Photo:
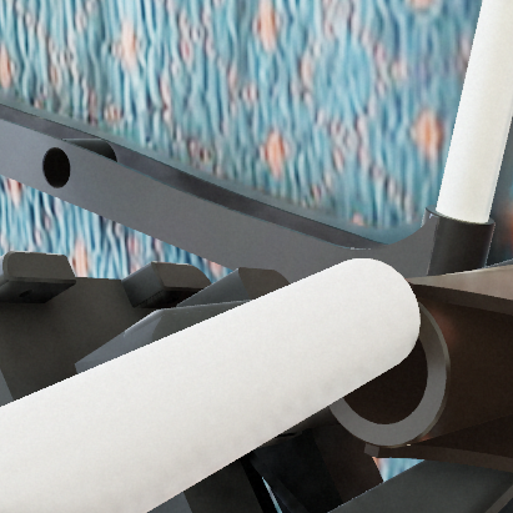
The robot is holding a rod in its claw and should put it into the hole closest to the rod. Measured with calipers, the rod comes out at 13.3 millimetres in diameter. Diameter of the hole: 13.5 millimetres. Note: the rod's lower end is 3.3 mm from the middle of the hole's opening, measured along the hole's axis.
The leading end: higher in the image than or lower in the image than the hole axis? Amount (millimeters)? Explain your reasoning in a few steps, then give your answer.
Leading end at (367, 315), hole at (380, 367)
Gap along the axis ≈ 3.3 mm
Pushed straight in, it lands at (383, 312)
Its miss has a component of 53.4 px up in the image
Scale that way ≈ 8.52 px/mm
Offset = 53.4 / 8.52 = 6.3 mm
Final answer: Higher, 6.3 mm
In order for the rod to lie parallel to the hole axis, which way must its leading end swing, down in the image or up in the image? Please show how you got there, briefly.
Leading end at (367, 315)
50 mm back along its center line: (119, 439)
If it were straight, that would be at (38, 369)
The difference has a component of 84.0 px down in the image
At about 11.28 px/mm, that's 84.0 / 11.28 = 7.4 mm
Its rear end leans asin(7.4 / 50) = 9° that way, so its leading end points up in the image
Final answer: Down
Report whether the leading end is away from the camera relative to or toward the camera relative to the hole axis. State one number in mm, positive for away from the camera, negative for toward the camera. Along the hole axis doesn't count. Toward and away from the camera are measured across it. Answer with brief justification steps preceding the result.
Leading end at (367, 315), hole at (380, 367)
Gap along the axis ≈ 3.3 mm
Pushed straight in, it lands at (383, 312)
Its miss has a component of 13.9 px toward the camera
Scale that way ≈ 6.86 px/mm
Offset = 13.9 / 6.86 = 2.0 mm
Final answer: -2.0
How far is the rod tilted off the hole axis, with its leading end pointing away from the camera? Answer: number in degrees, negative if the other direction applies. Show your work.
Leading end at (367, 315)
50 mm back along its center line: (119, 439)
If it were straight, that would be at (38, 369)
The difference has a component of 58.0 px toward the camera
At about 7.84 px/mm, that's 58.0 / 7.84 = 7.4 mm
Its rear end leans asin(7.4 / 50) = 9° that way, so its leading end points away from the camera
Final answer: +9
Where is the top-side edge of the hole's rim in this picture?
(369, 310)
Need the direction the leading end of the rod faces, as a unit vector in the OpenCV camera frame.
[0.40, -0.21, 0.89]
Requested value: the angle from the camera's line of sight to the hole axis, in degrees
37°
